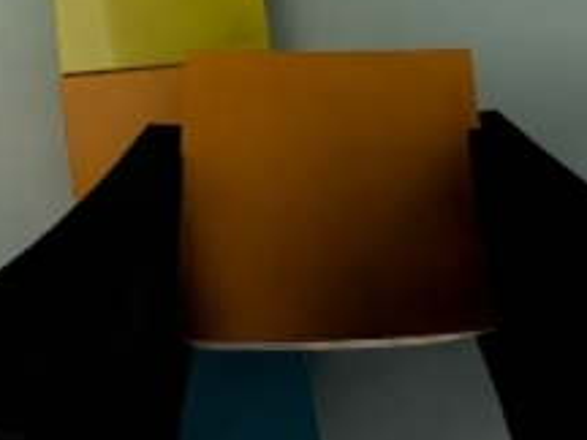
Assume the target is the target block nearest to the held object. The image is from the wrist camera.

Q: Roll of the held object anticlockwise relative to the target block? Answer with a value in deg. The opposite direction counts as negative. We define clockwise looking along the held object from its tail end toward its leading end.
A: -9
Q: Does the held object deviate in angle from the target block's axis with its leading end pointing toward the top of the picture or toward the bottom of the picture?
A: down
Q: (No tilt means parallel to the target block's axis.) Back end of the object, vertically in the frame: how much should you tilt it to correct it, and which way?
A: 19°, down
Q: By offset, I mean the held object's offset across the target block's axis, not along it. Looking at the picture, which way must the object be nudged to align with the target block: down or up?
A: Up
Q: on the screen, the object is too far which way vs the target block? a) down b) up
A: a
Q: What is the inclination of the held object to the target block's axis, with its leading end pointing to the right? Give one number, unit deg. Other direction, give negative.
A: 6
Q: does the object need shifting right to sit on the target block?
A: no
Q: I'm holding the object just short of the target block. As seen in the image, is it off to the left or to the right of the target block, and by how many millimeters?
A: To the right, 23.5 mm
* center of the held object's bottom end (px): (317, 238)
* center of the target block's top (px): (180, 174)
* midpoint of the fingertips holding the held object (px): (326, 165)
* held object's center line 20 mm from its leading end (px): (325, 218)
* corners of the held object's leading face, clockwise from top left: (204, 131), (423, 130), (440, 342), (200, 349)
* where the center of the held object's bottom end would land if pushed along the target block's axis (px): (308, 230)
